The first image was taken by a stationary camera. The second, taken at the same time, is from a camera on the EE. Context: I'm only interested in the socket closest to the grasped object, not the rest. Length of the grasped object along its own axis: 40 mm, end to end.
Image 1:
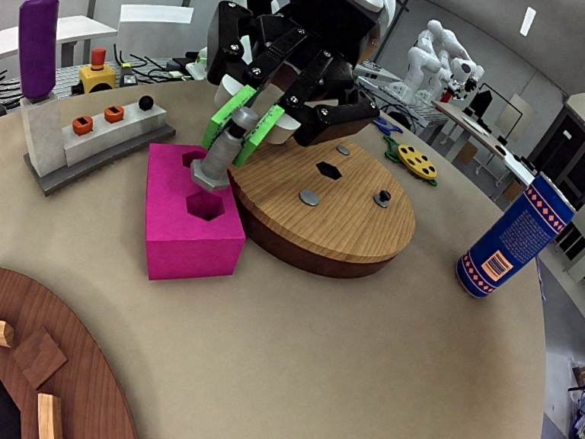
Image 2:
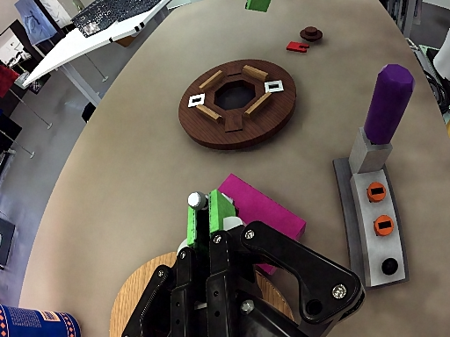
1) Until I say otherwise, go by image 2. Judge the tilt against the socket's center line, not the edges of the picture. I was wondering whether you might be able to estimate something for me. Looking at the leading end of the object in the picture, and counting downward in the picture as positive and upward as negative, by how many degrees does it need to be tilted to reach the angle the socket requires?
+10.5°

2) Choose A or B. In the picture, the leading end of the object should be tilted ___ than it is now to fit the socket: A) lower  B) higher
A

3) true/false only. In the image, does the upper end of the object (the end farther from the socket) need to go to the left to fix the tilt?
false

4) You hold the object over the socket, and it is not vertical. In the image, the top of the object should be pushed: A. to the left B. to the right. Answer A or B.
B

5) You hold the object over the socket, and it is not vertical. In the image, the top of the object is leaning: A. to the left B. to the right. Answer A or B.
A

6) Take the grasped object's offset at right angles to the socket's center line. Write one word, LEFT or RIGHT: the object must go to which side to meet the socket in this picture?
LEFT
